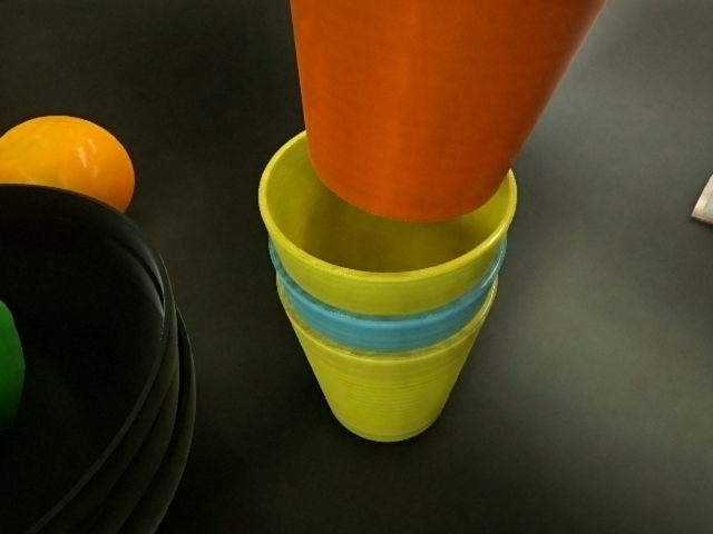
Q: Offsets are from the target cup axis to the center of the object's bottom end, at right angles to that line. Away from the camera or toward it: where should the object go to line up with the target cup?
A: Away from it

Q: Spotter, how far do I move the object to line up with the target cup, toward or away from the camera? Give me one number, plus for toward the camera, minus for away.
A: -4.3 mm

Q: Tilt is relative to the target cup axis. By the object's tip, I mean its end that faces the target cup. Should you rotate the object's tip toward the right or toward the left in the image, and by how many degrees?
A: Toward the right, 8°

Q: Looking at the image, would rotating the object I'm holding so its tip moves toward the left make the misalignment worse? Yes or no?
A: Yes

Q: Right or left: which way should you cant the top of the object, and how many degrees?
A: Left, 8 degrees

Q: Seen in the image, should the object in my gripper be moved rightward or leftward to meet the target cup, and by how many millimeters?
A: Leftward, 5.3 mm

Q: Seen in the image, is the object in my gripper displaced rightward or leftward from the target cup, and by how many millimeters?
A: Rightward, 5.3 mm

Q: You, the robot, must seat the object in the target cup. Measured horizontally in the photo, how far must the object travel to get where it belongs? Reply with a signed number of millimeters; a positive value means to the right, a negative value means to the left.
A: -5.3 mm
